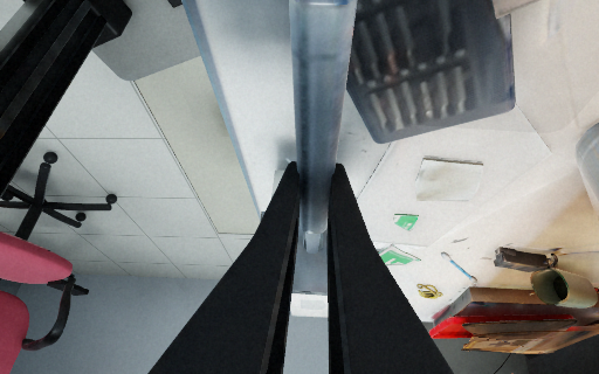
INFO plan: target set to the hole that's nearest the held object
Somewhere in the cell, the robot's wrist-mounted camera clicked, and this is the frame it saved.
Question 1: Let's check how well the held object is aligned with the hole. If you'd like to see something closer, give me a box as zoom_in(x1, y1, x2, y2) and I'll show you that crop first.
zoom_in(280, 200, 400, 320)
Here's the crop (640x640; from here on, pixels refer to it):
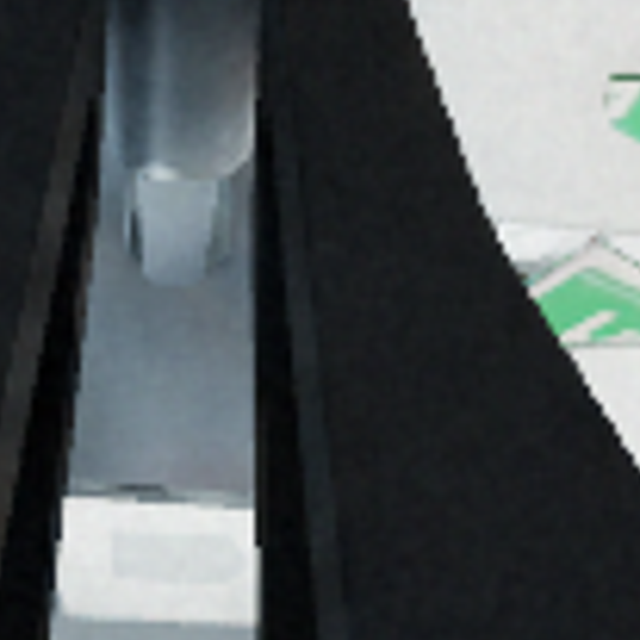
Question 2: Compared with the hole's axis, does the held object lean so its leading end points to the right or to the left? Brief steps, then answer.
Leading end at (174, 258)
30 mm back along its center line: (179, 126)
If it were straight, that would be at (169, 193)
The difference has a component of 11.3 px to the right
At about 13.76 px/mm, that's 11.3 / 13.76 = 0.8 mm
Its back end leans asin(0.8 / 30) = 2° that way, so its leading end points to the left
Final answer: Left
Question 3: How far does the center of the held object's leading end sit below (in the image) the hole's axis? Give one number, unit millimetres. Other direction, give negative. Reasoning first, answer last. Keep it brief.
Leading end at (174, 258), hole at (178, 215)
Gap along the axis ≈ 12.8 mm
Pushed straight in, it lands at (175, 280)
Its miss has a component of 64.7 px toward the bottom of the picture
Scale that way ≈ 10.69 px/mm
Offset = 64.7 / 10.69 = 6.1 mm
Final answer: 6.1
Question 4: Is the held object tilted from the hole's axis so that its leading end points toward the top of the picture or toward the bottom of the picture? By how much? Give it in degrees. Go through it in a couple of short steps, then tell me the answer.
Leading end at (174, 258)
30 mm back along its center line: (179, 126)
If it were straight, that would be at (169, 193)
The difference has a component of 68.6 px toward the top of the picture
At about 13.56 px/mm, that's 68.6 / 13.56 = 5.1 mm
Its back end leans asin(5.1 / 30) = 10° that way, so its leading end points toward the bottom of the picture
Final answer: Down, 10°
